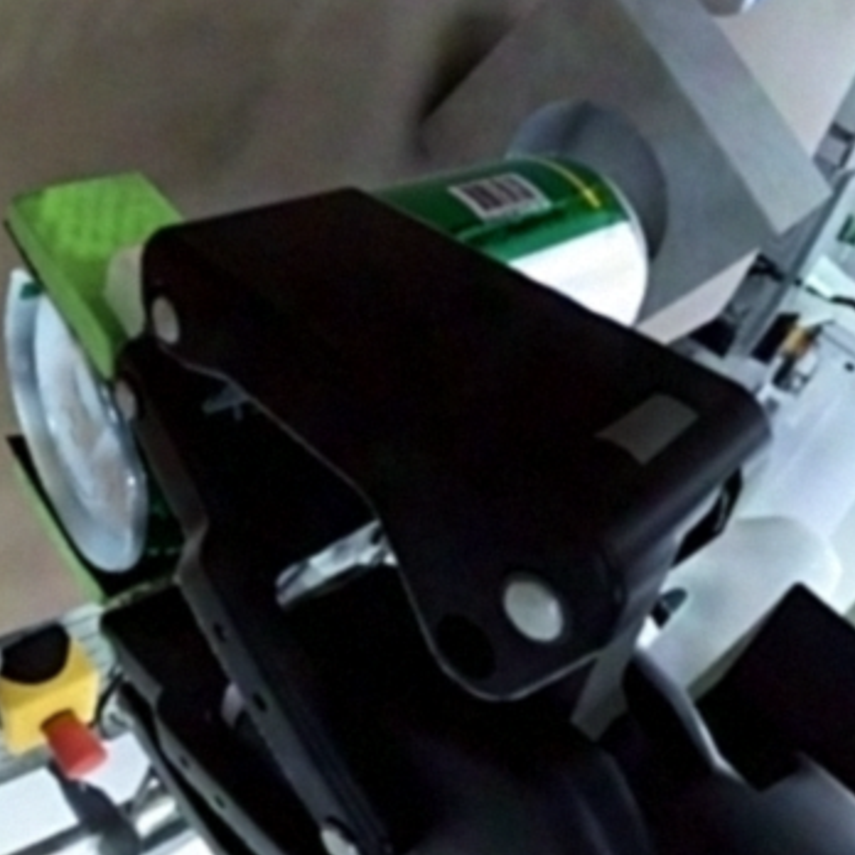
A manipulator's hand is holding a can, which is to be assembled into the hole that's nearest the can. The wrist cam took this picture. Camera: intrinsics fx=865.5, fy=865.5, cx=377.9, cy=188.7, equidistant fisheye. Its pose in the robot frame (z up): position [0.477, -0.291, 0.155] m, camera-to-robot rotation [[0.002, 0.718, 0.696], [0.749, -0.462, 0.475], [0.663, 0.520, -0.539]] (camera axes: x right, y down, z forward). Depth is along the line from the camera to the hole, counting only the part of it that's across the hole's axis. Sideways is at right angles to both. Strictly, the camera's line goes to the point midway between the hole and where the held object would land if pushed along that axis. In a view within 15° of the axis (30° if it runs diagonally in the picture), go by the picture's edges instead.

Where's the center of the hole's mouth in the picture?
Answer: (581, 197)

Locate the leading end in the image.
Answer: (568, 252)

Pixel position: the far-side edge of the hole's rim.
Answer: (512, 228)

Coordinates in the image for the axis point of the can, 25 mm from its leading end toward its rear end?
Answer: (504, 275)

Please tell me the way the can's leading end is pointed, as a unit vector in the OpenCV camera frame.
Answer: [0.75, -0.16, 0.64]

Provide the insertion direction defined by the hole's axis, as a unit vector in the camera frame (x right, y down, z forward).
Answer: [0.71, -0.20, 0.68]

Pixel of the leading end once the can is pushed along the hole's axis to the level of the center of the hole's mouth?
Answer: (629, 223)

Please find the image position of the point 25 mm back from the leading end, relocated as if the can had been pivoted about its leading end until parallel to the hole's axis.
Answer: (509, 280)

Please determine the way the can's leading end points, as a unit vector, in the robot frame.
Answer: [0.33, 0.94, 0.07]

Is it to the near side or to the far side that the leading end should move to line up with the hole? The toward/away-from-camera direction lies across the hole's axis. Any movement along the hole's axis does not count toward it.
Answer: far side

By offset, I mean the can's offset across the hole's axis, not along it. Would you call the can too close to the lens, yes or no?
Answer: Yes

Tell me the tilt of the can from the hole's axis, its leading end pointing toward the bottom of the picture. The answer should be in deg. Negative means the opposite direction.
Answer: 4

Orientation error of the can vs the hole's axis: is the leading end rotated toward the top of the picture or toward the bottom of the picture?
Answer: down

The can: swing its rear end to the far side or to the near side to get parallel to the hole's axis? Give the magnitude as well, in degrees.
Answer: 2° to the near side

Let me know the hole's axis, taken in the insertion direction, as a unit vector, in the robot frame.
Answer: [0.32, 0.95, 0.00]

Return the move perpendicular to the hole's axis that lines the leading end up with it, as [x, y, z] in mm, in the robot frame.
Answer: [1.9, -0.7, -17.1]
